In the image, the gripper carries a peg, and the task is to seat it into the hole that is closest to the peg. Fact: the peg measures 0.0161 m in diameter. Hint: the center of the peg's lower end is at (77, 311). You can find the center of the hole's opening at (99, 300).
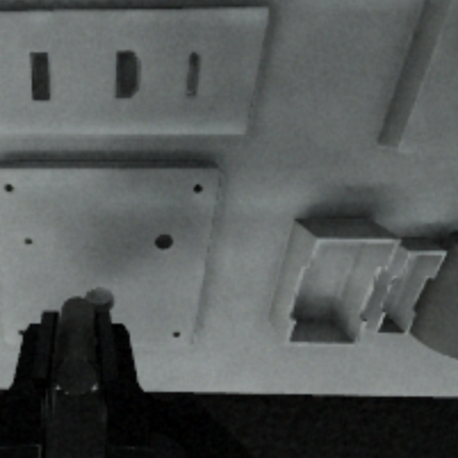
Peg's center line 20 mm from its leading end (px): (76, 333)
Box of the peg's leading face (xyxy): [60, 296, 93, 326]
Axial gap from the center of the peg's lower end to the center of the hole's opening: 21 mm
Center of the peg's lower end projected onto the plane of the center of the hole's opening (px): (77, 286)
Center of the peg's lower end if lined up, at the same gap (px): (101, 327)

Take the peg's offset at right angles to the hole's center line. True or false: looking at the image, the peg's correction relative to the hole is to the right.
True

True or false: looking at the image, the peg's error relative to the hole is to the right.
False

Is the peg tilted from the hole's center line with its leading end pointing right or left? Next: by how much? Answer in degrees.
0°

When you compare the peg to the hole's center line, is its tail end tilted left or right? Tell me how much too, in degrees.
0°

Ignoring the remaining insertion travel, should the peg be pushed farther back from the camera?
Yes.

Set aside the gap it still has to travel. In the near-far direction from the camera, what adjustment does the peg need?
Move it farther from the camera.

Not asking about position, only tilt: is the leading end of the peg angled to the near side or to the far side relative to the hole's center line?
Far side

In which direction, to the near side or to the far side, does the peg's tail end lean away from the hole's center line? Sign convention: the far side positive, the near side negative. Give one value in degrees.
-12
